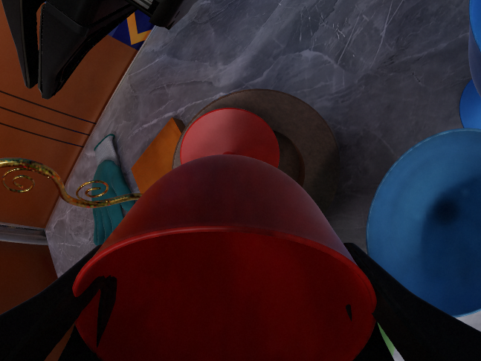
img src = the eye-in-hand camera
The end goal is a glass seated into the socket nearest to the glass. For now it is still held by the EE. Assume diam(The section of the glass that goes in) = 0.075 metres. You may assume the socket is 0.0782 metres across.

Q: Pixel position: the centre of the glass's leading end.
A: [229, 156]
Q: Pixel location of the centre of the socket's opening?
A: [258, 175]
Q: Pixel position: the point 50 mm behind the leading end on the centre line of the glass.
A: [228, 182]
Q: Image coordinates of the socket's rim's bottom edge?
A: [257, 218]
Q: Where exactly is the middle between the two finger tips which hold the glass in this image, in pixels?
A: [225, 263]
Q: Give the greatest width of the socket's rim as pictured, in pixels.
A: 96 px
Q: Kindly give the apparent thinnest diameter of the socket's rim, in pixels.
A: 89 px
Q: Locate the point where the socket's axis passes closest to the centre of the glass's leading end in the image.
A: [259, 180]
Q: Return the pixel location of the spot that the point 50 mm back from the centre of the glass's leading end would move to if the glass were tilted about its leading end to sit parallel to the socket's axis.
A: [229, 175]
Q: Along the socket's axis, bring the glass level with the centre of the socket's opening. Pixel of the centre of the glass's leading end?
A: [229, 152]
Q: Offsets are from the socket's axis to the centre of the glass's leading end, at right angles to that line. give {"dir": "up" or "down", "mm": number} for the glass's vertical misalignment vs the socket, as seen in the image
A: {"dir": "up", "mm": 19.7}
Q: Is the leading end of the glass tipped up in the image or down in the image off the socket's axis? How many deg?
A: up, 6°
